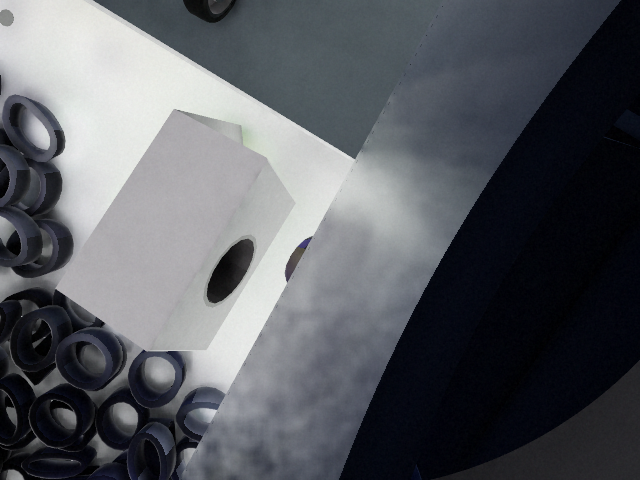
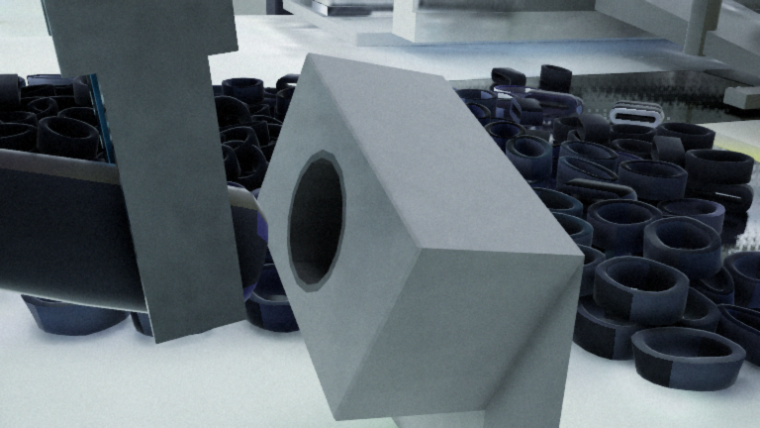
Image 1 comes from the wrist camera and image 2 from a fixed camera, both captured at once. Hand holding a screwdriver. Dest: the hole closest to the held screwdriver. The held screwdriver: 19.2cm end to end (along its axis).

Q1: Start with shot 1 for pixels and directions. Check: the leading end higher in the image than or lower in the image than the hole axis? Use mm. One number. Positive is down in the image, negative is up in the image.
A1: -17
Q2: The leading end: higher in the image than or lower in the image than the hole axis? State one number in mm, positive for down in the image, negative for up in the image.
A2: -17
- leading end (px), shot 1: (301, 258)
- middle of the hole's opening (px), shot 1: (231, 271)
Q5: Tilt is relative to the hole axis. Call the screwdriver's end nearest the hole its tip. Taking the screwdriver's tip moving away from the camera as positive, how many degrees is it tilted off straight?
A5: 7°
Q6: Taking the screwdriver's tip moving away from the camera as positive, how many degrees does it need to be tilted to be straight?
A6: -7°
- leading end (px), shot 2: (248, 256)
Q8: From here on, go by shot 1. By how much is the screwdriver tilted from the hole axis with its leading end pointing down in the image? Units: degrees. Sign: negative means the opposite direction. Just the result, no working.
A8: -3
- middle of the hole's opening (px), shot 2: (314, 221)
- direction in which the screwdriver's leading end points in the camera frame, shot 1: [-0.80, -0.48, 0.35]
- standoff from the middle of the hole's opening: 22 mm
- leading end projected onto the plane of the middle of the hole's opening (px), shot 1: (253, 230)
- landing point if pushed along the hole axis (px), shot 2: (342, 260)
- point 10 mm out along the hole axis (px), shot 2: (275, 219)
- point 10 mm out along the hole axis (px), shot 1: (252, 284)
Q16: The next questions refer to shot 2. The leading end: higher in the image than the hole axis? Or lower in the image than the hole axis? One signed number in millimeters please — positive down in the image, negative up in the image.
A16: 9
